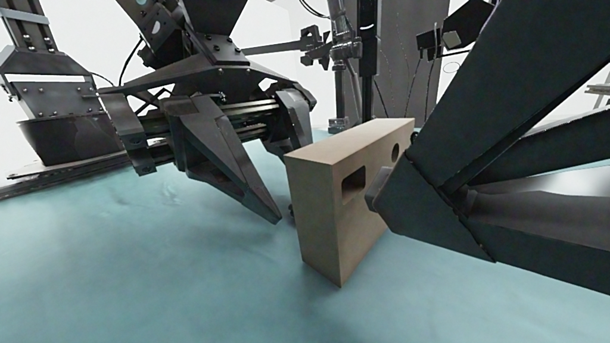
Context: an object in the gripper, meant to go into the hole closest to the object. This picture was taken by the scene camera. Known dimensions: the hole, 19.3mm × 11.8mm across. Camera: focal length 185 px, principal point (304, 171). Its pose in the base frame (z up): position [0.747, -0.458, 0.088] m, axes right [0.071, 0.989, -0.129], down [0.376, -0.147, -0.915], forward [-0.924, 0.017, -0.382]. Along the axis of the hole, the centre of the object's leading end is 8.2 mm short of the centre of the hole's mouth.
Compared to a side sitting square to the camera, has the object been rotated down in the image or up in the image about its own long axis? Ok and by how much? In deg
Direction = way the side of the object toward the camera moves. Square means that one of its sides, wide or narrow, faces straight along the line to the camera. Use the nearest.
up, 35 deg
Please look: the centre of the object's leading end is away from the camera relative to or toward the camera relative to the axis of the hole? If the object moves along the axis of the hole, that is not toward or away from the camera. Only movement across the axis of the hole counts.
away
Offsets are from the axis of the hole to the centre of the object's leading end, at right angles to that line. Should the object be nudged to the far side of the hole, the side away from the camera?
No
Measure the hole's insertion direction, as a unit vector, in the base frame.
[-0.75, -0.66, 0.00]
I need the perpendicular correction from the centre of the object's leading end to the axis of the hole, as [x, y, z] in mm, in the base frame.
[1.2, -1.3, 0.4]
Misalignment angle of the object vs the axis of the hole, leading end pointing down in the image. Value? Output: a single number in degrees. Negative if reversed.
1
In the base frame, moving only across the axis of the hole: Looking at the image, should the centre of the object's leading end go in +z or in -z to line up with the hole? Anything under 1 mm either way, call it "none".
none
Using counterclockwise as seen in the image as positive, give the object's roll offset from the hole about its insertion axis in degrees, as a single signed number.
25
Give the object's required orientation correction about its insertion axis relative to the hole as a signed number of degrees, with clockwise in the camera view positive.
25°
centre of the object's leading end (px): (374, 187)
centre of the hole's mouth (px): (354, 184)
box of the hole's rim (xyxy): [341, 163, 365, 206]
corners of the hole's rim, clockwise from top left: (341, 180), (365, 163), (365, 187), (342, 206)
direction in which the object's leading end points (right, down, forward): [-0.69, -0.15, 0.71]
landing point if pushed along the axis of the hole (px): (356, 183)
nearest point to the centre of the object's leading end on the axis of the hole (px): (372, 189)
